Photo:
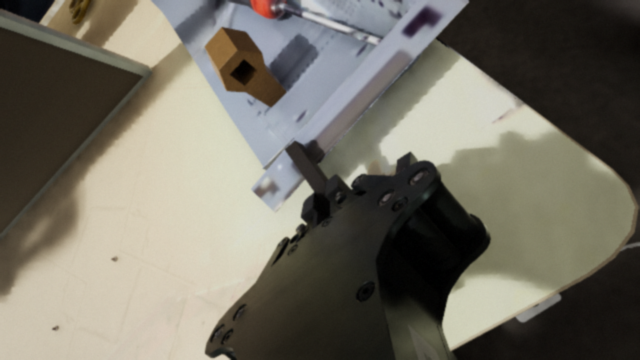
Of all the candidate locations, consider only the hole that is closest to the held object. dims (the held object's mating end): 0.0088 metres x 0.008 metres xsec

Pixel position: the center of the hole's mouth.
(244, 72)
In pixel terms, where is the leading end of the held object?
(293, 146)
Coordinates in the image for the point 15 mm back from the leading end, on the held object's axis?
(308, 167)
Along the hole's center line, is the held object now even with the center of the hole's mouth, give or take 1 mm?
no
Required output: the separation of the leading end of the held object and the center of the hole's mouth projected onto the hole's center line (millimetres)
65.7
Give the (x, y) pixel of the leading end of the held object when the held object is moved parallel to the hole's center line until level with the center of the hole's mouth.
(247, 76)
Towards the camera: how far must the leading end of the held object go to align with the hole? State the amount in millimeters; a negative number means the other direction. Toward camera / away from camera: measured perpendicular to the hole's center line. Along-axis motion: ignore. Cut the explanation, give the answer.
3.6
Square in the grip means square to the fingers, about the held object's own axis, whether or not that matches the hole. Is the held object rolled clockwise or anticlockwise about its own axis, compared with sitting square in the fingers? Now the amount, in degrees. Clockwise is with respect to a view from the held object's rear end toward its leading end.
1° clockwise
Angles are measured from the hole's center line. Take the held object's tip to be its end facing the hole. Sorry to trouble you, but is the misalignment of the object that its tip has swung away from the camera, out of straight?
No
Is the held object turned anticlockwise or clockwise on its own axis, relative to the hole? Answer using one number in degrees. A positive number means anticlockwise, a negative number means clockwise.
0
